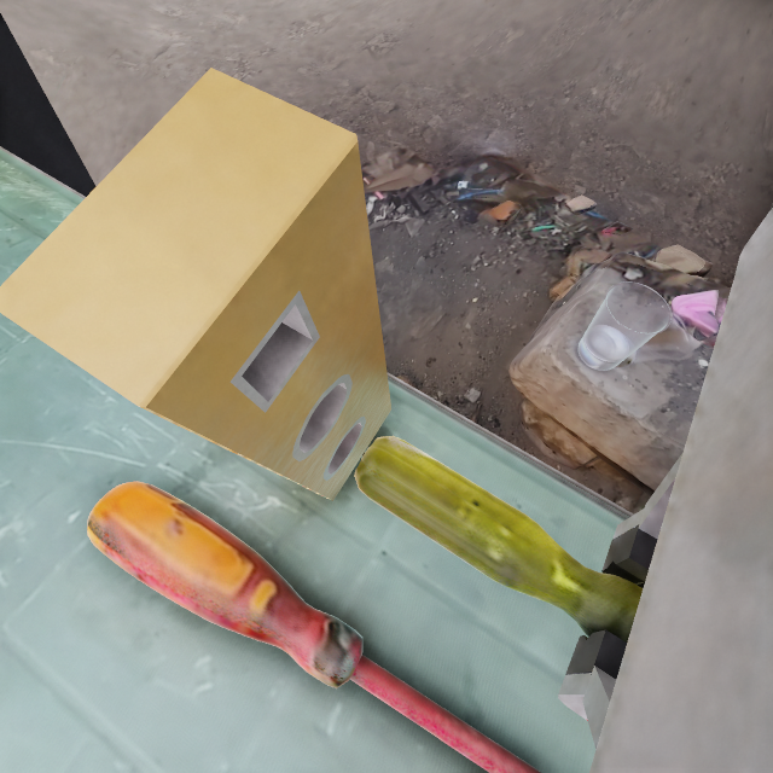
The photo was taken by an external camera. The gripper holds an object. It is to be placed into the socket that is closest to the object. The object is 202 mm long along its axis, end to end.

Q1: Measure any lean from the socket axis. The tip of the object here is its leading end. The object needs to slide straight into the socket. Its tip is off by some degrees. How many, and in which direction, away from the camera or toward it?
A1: 3 degrees, away from the camera.
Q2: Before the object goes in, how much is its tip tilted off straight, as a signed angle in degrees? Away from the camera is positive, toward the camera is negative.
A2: +3°
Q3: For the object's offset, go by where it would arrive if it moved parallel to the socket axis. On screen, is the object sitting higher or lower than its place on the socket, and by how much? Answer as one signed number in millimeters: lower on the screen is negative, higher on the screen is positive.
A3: -2.9 mm
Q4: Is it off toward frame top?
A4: No
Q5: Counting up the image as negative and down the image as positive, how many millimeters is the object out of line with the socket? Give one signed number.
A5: +2.9 mm
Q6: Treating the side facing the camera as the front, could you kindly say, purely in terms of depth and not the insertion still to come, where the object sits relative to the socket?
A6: Behind it
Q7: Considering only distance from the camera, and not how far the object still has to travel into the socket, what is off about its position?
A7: It is too far from the camera
